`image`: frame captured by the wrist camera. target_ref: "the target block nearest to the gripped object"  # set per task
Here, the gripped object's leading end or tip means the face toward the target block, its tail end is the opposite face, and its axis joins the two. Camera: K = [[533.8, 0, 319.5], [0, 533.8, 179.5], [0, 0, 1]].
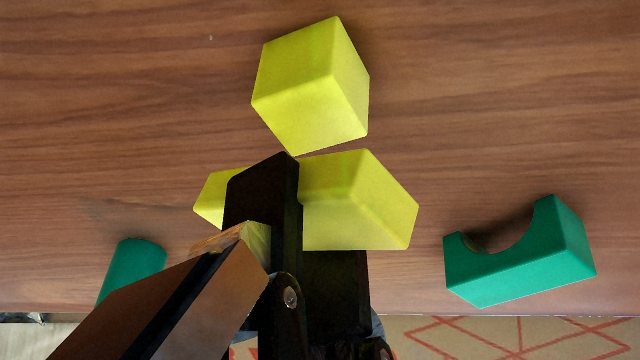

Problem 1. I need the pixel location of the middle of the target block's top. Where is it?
(310, 121)
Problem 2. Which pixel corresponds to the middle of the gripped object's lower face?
(308, 186)
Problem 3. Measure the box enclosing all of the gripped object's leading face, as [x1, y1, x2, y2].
[209, 145, 421, 215]
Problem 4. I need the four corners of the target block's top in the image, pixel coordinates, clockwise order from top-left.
(247, 103), (332, 75), (369, 138), (291, 158)
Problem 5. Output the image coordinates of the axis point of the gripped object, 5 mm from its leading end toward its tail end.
(303, 201)
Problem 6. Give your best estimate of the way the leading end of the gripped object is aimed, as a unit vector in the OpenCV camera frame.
[0.28, -0.84, 0.46]
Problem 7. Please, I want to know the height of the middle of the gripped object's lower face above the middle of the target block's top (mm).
24.0 mm
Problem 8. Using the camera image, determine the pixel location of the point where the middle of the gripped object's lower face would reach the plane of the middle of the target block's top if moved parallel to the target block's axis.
(315, 127)
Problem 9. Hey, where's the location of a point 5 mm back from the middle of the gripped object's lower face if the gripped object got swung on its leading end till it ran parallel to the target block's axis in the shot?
(307, 200)
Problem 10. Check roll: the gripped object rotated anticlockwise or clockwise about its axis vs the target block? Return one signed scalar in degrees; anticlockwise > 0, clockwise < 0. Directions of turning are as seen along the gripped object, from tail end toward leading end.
8.9
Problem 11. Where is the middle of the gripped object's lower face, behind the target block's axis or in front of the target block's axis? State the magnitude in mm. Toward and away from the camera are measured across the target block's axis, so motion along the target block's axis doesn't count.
behind, 2.6 mm
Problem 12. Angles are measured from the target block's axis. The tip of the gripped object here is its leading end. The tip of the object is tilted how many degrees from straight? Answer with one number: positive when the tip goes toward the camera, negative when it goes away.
+9.7°
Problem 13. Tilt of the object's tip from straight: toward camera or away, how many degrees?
Toward, 9.7°
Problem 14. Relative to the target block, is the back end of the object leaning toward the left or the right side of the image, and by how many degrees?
Toward the left side, 10.8 degrees
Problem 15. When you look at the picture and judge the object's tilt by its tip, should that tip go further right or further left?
The tip should go further left.
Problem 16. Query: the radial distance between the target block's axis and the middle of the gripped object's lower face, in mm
3.3 mm
